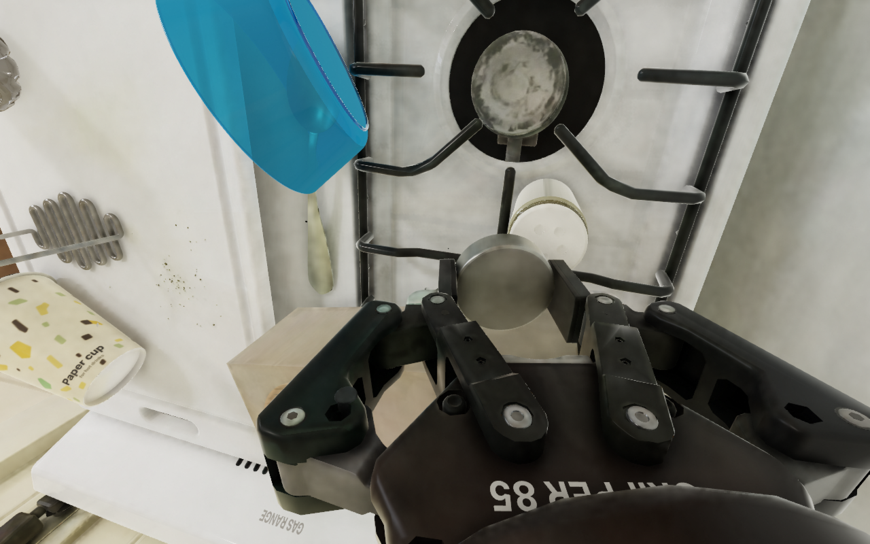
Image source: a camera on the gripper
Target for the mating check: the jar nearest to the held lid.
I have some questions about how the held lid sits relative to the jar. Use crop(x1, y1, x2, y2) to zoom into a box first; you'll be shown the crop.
crop(350, 130, 630, 410)
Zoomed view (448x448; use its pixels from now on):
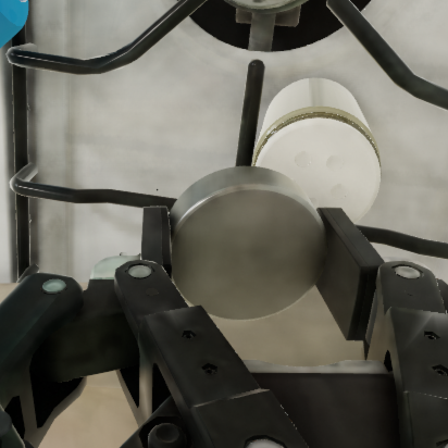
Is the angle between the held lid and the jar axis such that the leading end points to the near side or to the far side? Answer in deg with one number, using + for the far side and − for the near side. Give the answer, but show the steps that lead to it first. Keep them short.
Leading end at x=239, y=234
10 mm back along its center line: x=245, y=252
If it were straight, that would be at x=236, y=248
The difference has a component of 3.9 px to the far side
At about 3.26 px/mm, that's 3.9 / 3.26 = 1.2 mm
Its back end leans asin(1.2 / 10) = 7° that way, so its leading end points to the near side
=> -7
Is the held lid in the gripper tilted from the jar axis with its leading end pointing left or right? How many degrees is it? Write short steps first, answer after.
Leading end at x=239, y=234
10 mm back along its center line: x=245, y=252
If it were straight, that would be at x=236, y=248
The difference has a component of 9.3 px right
At about 3.63 px/mm, that's 9.3 / 3.63 = 2.6 mm
Its back end leans asin(2.6 / 10) = 15° that way, so its leading end points left
=> left, 15°
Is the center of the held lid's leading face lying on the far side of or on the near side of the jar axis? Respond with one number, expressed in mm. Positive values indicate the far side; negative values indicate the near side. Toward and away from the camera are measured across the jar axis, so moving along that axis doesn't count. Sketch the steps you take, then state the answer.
Leading end at x=239, y=234, jar at x=315, y=181
Gap along the axis ≈ 28.0 mm
Pushed straight on, it lands at x=247, y=203
Its miss has a component of 28.2 px to the far side
Scale that way ≈ 2.87 px/mm
Offset = 28.2 / 2.87 = 9.8 mm
=> 9.8
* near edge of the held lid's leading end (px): x=246, y=165
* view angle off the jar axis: 17°
